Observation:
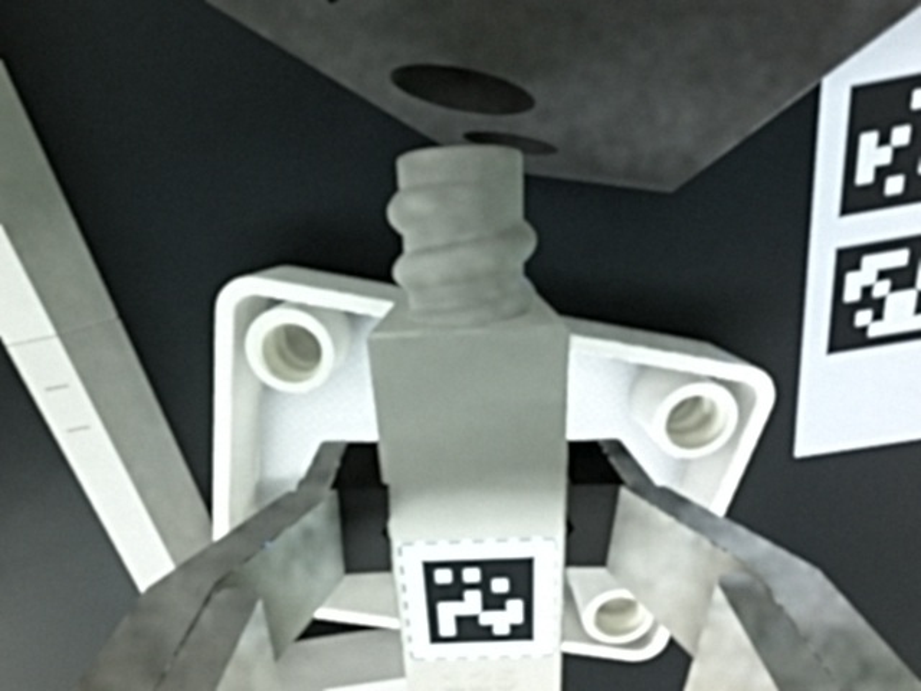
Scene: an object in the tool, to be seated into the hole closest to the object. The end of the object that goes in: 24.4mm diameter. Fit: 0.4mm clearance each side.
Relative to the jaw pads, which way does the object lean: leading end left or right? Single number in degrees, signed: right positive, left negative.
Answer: -0.7
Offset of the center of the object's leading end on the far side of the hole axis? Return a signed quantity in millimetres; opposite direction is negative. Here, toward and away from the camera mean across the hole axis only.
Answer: -7.8
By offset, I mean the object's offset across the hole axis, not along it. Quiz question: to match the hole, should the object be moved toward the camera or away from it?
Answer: Away from it
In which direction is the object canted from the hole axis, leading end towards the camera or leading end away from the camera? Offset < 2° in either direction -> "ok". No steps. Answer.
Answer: ok
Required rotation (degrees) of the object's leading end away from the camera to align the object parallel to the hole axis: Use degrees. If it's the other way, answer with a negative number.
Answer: -0.6
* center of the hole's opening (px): (462, 93)
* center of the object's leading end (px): (459, 156)
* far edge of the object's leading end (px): (457, 164)
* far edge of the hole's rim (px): (460, 111)
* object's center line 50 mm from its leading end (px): (472, 433)
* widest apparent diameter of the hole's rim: 149 px
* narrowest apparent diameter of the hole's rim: 43 px
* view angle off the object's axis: 82.1°
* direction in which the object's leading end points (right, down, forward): [-0.05, -0.96, -0.29]
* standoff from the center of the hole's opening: 10.8 mm
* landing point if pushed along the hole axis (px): (470, 80)
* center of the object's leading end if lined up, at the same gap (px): (453, 161)
